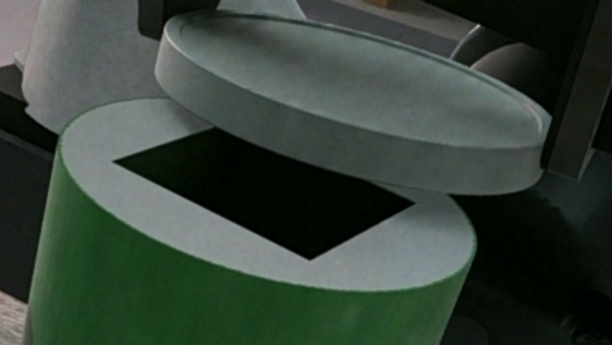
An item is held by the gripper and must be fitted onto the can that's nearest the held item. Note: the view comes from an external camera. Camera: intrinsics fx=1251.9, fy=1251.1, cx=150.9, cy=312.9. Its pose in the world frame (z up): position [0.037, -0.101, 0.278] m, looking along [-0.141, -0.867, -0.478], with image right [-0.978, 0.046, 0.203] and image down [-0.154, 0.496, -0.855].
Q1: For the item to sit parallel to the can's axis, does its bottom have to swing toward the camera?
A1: no
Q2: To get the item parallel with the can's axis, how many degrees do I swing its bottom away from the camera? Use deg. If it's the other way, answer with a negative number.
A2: 3
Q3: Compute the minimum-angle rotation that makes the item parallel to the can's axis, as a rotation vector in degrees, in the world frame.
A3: [-3, 1, 0]
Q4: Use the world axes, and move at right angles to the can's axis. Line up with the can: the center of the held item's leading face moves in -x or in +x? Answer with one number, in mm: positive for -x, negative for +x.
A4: -17
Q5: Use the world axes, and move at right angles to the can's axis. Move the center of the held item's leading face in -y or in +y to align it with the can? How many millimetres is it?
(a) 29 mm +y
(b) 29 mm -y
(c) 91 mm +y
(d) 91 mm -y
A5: a
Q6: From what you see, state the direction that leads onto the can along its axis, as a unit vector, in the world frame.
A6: [0.00, 0.00, -1.00]
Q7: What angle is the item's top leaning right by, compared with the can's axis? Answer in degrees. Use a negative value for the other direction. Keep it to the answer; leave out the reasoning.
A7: 0
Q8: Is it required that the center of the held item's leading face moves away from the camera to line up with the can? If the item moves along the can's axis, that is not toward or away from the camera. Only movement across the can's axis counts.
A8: no
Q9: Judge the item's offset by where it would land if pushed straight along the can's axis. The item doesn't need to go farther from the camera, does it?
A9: No, it doesn't.
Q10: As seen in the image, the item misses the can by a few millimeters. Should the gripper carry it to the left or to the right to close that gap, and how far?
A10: To the left, 9 mm
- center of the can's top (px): [269, 180]
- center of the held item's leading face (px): [346, 115]
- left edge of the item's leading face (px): [158, 63]
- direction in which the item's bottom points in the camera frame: [-0.22, 0.88, 0.43]
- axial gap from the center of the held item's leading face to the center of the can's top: 3 mm
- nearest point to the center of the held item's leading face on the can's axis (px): [273, 163]
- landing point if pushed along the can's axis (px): [342, 130]
